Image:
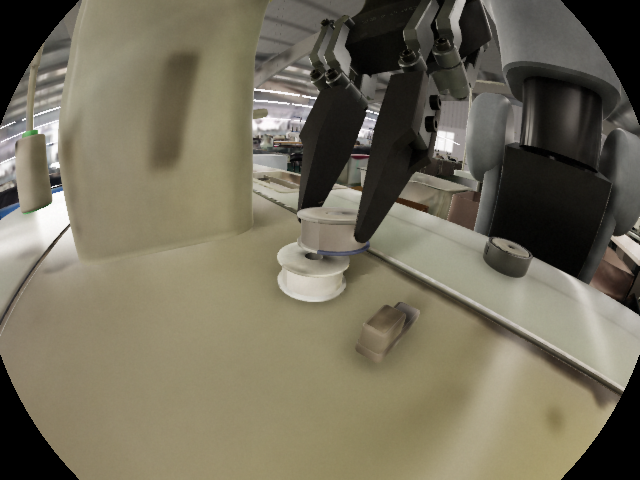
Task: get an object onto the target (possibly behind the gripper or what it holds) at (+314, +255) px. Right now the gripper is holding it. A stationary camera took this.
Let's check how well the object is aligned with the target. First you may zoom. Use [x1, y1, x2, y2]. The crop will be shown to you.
[260, 190, 440, 370]
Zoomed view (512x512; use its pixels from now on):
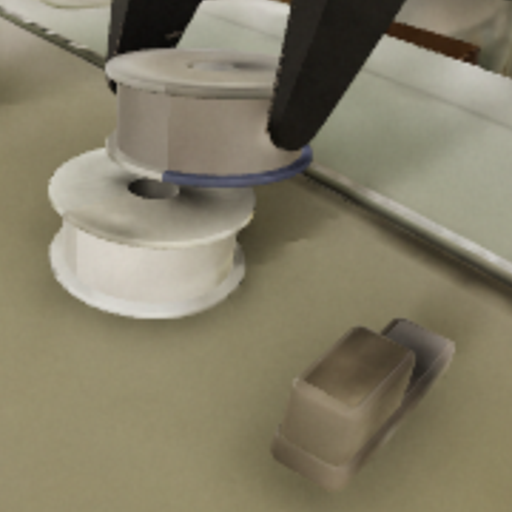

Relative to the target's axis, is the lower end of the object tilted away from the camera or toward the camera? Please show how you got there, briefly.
If it were straight, the object would be seen about 66° from end-on
It's seen about 72° from end-on
Its back end leans 72 - 66 = 6° away from the camera, so its lower end points toward the camera
So: toward

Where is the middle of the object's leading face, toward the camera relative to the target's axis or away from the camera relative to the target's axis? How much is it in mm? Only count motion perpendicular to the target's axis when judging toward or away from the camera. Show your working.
Lower end at (209, 150), target at (153, 186)
Gap along the axis ≈ 4.3 mm
Pushed straight on, it lands at (205, 181)
Its miss has a component of 9.2 px away from the camera
Scale that way ≈ 3.61 px/mm
Offset = 9.2 / 3.61 = 2.5 mm
So: away, 2.5 mm
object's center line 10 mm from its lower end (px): (212, 71)
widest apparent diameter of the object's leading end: 207 px
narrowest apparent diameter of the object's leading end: 65 px
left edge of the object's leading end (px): (106, 146)
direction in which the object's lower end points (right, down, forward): [-0.03, 0.95, 0.30]
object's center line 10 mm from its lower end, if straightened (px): (217, 74)
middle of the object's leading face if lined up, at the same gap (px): (156, 154)
